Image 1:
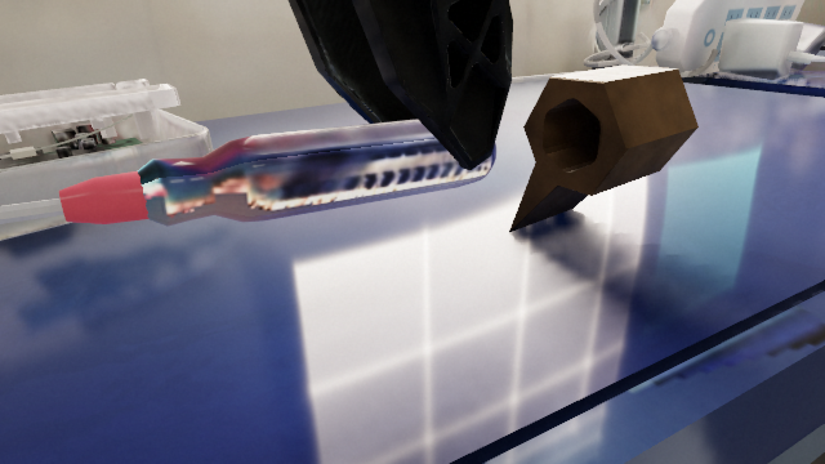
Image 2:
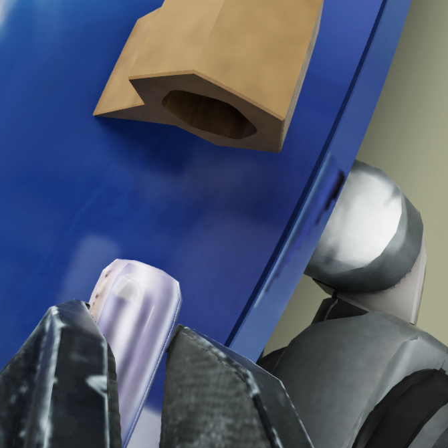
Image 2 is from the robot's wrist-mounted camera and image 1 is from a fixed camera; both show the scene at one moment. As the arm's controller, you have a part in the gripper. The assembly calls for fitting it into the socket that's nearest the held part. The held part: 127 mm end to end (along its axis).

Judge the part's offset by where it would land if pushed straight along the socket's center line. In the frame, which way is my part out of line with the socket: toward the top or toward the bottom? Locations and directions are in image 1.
top
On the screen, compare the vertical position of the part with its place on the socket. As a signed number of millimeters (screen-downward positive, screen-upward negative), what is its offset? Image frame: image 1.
-2.6 mm
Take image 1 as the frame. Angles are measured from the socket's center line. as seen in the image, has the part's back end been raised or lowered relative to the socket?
it's been raised.
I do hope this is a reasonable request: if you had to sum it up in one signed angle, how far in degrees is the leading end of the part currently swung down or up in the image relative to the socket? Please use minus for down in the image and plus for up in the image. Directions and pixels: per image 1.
-4°
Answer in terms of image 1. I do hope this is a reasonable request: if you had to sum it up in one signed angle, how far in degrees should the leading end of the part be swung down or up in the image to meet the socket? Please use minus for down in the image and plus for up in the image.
+4°
